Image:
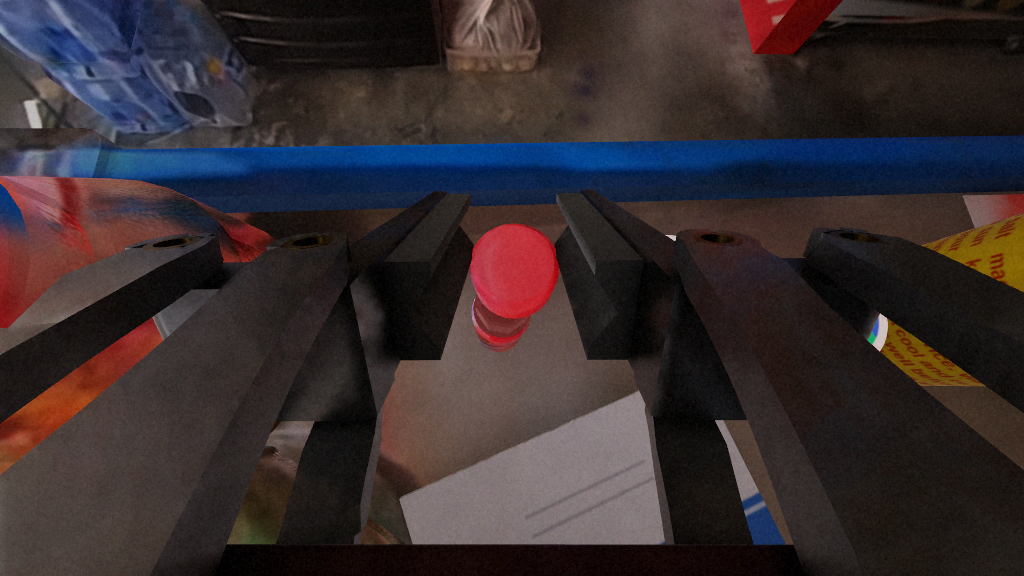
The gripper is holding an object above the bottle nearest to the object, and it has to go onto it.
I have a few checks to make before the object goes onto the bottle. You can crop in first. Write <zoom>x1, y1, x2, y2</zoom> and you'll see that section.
<zoom>450, 220, 600, 370</zoom>
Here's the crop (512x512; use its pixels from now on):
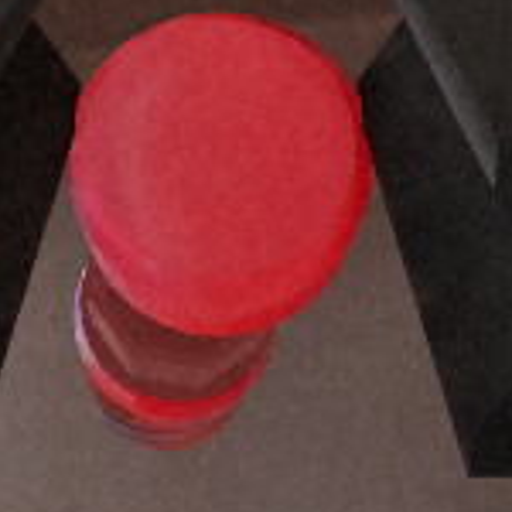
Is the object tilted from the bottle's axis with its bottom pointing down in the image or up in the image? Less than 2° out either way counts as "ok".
ok
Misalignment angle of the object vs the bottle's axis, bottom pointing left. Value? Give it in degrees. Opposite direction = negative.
-3.7
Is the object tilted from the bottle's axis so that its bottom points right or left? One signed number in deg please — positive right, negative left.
3.7
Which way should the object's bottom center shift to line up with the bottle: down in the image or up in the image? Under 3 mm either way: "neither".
Down
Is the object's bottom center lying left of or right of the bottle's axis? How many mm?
Right, 3.1 mm
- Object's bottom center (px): [219, 202]
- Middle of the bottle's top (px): [184, 272]
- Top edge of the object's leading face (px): [219, 74]
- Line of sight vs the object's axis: 15.8°
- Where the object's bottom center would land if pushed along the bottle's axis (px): [210, 242]
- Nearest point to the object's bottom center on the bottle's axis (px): [190, 235]
